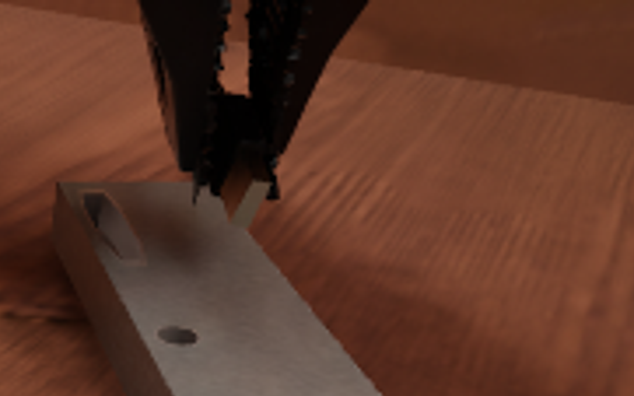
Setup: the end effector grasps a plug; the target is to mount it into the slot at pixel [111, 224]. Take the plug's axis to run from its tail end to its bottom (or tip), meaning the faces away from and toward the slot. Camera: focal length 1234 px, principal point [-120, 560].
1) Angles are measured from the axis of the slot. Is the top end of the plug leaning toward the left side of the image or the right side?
Right side
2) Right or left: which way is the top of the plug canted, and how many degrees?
Right, 14 degrees
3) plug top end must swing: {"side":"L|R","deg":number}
{"side":"L","deg":14}
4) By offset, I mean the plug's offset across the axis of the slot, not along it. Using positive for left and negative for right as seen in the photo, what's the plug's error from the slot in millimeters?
-22 mm
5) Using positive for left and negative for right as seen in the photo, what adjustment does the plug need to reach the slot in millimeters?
+22 mm
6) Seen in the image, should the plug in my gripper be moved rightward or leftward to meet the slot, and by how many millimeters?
Leftward, 22 mm
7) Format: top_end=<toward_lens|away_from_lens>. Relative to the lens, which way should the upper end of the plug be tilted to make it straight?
top_end=away_from_lens
